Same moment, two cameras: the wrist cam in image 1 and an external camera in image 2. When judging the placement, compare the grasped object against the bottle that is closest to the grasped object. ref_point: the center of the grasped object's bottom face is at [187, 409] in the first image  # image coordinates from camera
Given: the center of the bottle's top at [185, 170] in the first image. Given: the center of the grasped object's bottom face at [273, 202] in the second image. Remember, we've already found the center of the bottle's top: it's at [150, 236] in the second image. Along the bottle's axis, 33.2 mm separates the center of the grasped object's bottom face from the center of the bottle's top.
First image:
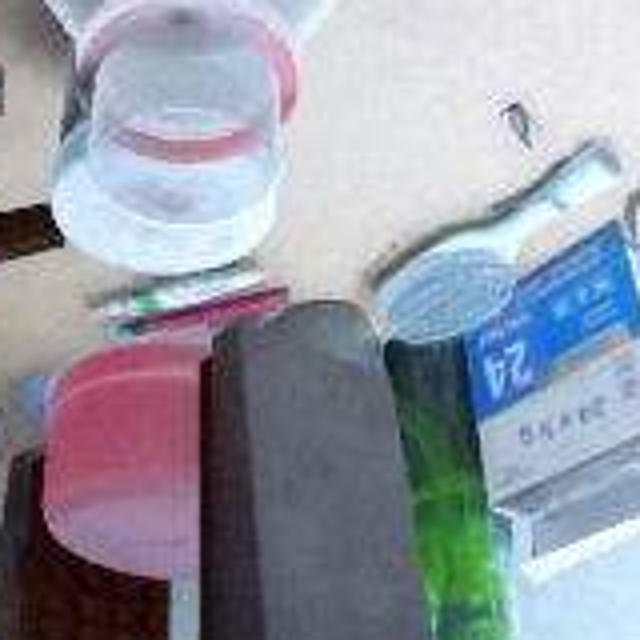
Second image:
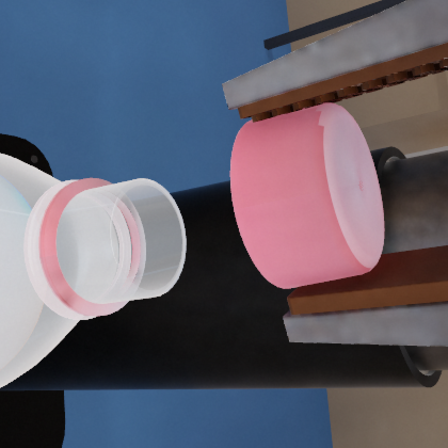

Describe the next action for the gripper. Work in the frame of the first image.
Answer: Tilt the grasped object's tail end 3° right, pivoting on its leading end. Shift the grasped object 0.8 mm left and 4.4 mm towards the camera. Then push it straight on.
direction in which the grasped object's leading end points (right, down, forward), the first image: [0.05, -0.72, 0.69]
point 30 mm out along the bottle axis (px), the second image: [269, 216]
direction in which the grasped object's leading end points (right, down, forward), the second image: [-0.88, 0.22, 0.42]
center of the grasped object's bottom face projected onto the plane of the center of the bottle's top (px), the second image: [137, 227]
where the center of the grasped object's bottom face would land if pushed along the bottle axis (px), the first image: [190, 191]
